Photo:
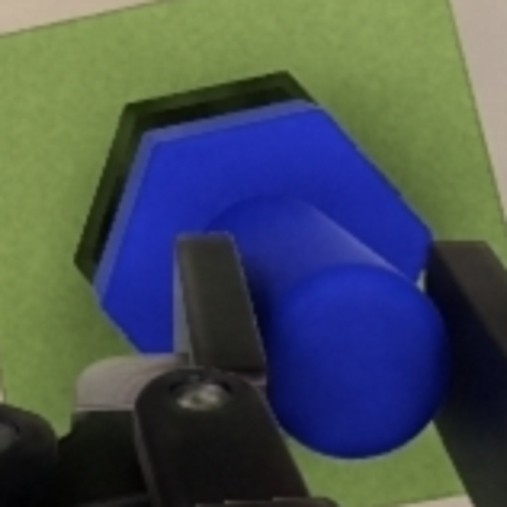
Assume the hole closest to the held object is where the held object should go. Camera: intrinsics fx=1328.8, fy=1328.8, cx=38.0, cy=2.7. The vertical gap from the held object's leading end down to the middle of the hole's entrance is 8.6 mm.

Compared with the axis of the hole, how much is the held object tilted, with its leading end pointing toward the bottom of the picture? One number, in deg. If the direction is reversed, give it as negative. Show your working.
Leading end at [249, 251]
50 mm back along its center line: [344, 350]
If it were straight, that would be at [252, 261]
The difference has a component of 89.5 px toward the bottom of the picture
At about 8.75 px/mm, that's 89.5 / 8.75 = 10.2 mm
Its rear end leans asin(10.2 / 50) = 12° that way, so its leading end points toward the top of the picture
Answer: -12
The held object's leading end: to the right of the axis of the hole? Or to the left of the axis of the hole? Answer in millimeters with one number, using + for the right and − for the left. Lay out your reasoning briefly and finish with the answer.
Leading end at [249, 251], hole at [236, 231]
Gap along the axis ≈ 8.6 mm
Pushed straight in, it lands at [249, 250]
Its miss has a component of 12.1 px to the right
Scale that way ≈ 6.29 px/mm
Offset = 12.1 / 6.29 = 1.9 mm
Answer: 1.9
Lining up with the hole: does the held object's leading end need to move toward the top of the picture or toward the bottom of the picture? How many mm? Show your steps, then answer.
Leading end at [249, 251], hole at [236, 231]
Gap along the axis ≈ 8.6 mm
Pushed straight in, it lands at [249, 250]
Its miss has a component of 19.0 px toward the bottom of the picture
Scale that way ≈ 6.32 px/mm
Offset = 19.0 / 6.32 = 3.0 mm
Answer: 3.0 mm up
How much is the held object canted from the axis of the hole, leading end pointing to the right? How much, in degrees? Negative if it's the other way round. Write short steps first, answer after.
Leading end at [249, 251]
50 mm back along its center line: [344, 350]
If it were straight, that would be at [252, 261]
The difference has a component of 90.5 px to the right
At about 8.7 px/mm, that's 90.5 / 8.7 = 10.4 mm
Its rear end leans asin(10.4 / 50) = 12° that way, so its leading end points to the left
Answer: -12
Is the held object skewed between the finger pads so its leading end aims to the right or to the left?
left
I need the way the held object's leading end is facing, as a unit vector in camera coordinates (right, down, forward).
[-0.06, -0.05, 1.00]
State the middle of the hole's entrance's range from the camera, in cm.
21.9 cm
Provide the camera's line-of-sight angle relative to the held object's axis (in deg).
18
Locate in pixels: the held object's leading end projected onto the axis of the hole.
[236, 231]
